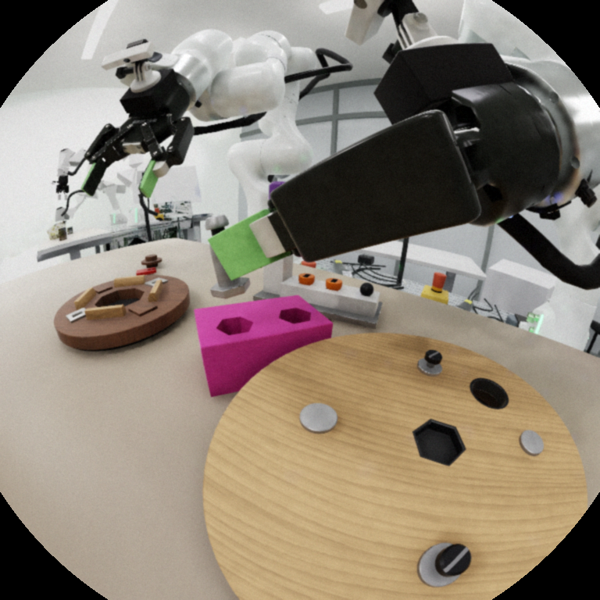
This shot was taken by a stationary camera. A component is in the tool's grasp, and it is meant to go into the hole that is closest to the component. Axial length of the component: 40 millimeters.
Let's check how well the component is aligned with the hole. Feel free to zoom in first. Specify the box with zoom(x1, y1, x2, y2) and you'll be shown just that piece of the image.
zoom(90, 160, 330, 400)
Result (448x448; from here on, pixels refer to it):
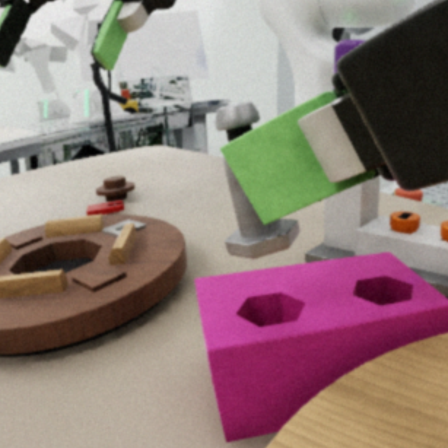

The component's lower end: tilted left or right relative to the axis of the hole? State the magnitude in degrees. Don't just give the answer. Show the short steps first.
Lower end at (265, 245)
30 mm back along its center line: (241, 141)
If it were straight, that would be at (261, 139)
The difference has a component of 20.4 px left
At about 3.73 px/mm, that's 20.4 / 3.73 = 5.5 mm
Its rear end leans asin(5.5 / 30) = 11° that way, so its lower end points right
Answer: 11° right

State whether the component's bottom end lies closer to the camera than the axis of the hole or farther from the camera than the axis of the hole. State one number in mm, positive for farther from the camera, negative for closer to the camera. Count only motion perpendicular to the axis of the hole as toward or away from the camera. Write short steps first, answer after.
Lower end at (265, 245), hole at (271, 308)
Gap along the axis ≈ 23.4 mm
Pushed straight in, it lands at (270, 317)
Its miss has a component of 9.1 px closer to the camera
Scale that way ≈ 1.58 px/mm
Offset = 9.1 / 1.58 = 5.8 mm
Answer: -5.8

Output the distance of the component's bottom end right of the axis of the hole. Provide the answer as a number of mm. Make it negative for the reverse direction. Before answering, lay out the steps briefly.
Lower end at (265, 245), hole at (271, 308)
Gap along the axis ≈ 23.4 mm
Pushed straight in, it lands at (270, 317)
Its miss has a component of 1.8 px left
Scale that way ≈ 3.19 px/mm
Offset = 1.8 / 3.19 = 0.6 mm
Answer: -0.6

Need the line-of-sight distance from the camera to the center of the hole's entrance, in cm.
14.6 cm

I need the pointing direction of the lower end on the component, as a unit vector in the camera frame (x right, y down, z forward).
[0.14, 0.91, 0.39]
